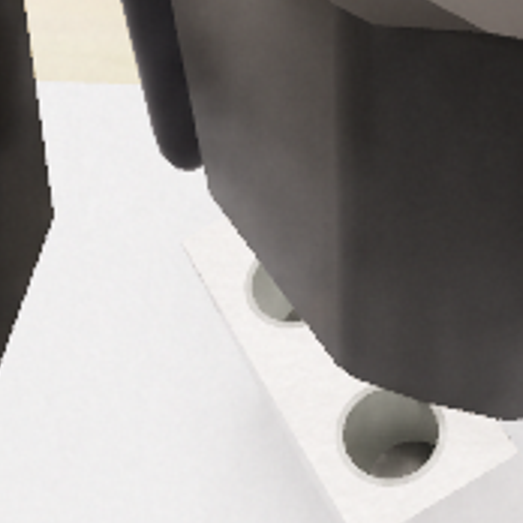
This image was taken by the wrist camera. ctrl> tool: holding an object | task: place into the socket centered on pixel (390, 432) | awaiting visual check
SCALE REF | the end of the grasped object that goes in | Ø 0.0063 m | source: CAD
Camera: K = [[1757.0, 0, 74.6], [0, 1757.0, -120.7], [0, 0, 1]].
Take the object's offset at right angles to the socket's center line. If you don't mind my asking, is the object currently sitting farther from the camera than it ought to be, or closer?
farther
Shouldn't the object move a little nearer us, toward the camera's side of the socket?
Yes
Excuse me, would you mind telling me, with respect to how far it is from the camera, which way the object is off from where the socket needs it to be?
Too far from the camera
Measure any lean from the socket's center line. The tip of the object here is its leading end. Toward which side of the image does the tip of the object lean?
Left
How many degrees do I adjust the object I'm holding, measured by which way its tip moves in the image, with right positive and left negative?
9°
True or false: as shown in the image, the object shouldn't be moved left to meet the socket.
True
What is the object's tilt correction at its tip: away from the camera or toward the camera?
The tip needs 3° toward the camera.
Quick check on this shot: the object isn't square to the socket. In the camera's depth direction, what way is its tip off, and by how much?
Away from the camera, 3°
